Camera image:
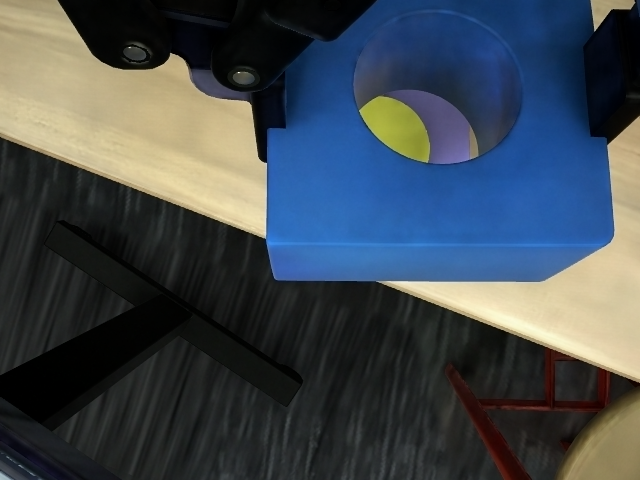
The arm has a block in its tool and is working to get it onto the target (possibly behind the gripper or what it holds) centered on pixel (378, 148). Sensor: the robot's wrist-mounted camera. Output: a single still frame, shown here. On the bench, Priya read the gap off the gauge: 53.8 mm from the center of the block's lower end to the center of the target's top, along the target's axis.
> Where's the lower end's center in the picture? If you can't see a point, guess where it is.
[409, 150]

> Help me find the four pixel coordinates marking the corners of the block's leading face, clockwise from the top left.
[278, 30], [530, 34], [554, 282], [273, 281]

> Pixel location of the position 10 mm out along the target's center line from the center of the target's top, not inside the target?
[378, 146]

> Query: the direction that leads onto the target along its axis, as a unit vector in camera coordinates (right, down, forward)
[0.10, -0.10, 0.99]

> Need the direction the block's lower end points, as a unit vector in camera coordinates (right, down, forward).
[-0.03, 0.25, 0.97]

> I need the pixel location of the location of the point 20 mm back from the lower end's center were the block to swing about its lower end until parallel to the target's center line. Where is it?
[412, 146]

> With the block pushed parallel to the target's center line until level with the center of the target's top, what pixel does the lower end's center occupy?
[404, 157]

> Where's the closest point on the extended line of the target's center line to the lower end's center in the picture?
[376, 138]

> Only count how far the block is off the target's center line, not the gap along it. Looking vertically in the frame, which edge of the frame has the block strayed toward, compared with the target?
The bottom edge

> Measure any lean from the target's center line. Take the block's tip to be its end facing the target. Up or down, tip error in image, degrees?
Down 20°

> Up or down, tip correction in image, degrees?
Up 20°

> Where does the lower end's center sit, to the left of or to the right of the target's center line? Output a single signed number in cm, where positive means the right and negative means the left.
0.94

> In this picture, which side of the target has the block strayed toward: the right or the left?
It has strayed toward the right.

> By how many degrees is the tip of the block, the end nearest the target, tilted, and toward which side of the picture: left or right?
7° to the left

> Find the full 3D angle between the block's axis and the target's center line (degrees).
21
